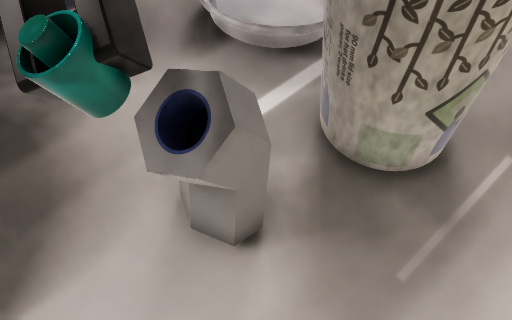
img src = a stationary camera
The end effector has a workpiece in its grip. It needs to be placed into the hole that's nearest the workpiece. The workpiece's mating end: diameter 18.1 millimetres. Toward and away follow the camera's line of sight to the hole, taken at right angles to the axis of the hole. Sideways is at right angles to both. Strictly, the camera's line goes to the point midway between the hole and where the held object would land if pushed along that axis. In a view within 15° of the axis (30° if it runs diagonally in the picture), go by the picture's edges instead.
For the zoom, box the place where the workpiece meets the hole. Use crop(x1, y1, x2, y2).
crop(0, 0, 310, 310)
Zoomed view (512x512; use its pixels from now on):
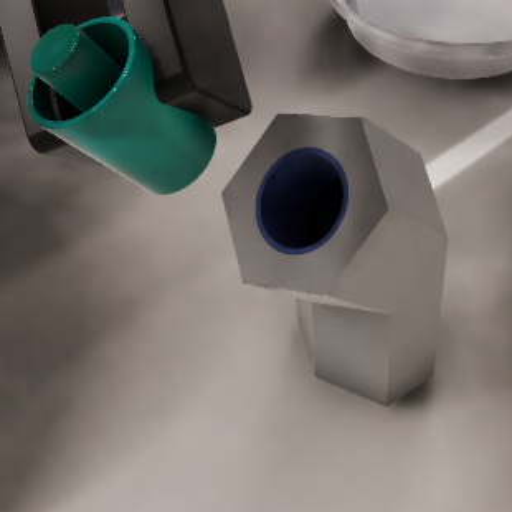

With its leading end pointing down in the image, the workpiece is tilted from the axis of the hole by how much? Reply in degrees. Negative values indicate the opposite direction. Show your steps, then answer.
Leading end at (177, 154)
20 mm back along its center line: (92, 81)
If it were straight, that would be at (83, 114)
The difference has a component of 34.2 px up in the image
At about 7.01 px/mm, that's 34.2 / 7.01 = 4.9 mm
Its tail end leans asin(4.9 / 20) = 14° that way, so its leading end points down in the image
=> 14

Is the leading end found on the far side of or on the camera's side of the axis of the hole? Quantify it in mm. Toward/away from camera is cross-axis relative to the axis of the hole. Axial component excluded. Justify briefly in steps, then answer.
Leading end at (177, 154), hole at (300, 200)
Gap along the axis ≈ 32.8 mm
Pushed straight in, it lands at (292, 203)
Its miss has a component of 6.6 px away from the camera
Scale that way ≈ 4.23 px/mm
Offset = 6.6 / 4.23 = 1.6 mm
=> Far side, 1.6 mm

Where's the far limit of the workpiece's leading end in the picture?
(148, 143)

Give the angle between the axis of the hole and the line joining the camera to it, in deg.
37°

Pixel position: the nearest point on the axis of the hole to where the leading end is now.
(186, 151)
